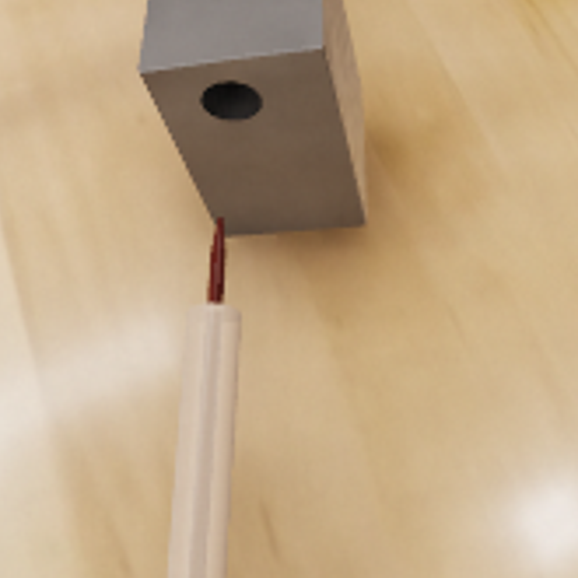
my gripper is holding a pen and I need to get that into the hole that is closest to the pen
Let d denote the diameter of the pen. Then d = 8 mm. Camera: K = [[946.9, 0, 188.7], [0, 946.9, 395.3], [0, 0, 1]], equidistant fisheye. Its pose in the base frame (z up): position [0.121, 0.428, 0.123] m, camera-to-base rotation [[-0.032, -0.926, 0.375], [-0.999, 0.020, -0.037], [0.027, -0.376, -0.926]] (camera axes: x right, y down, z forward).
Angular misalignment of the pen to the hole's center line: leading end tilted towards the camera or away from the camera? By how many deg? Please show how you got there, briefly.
Leading end at (220, 217)
50 mm back along its center line: (198, 545)
If it were straight, that would be at (199, 539)
The difference has a component of 7.2 px away from the camera
At about 1.71 px/mm, that's 7.2 / 1.71 = 4.2 mm
Its back end leans asin(4.2 / 50) = 5° that way, so its leading end points towards the camera
So: 5° towards

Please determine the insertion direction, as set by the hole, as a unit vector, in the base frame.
[0.99, -0.10, 0.00]

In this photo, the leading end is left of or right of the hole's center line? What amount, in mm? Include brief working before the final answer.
Leading end at (220, 217), hole at (231, 101)
Gap along the axis ≈ 17.9 mm
Pushed straight in, it lands at (226, 127)
Its miss has a component of 3.6 px left
Scale that way ≈ 6.26 px/mm
Offset = 3.6 / 6.26 = 0.6 mm
So: 0.6 mm left

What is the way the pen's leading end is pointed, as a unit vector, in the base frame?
[0.99, -0.10, 0.08]

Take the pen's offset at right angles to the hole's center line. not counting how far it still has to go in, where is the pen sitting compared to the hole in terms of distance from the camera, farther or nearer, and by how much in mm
farther, 6.6 mm
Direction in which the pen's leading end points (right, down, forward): [0.07, -0.95, 0.30]
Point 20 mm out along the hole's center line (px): (225, 206)
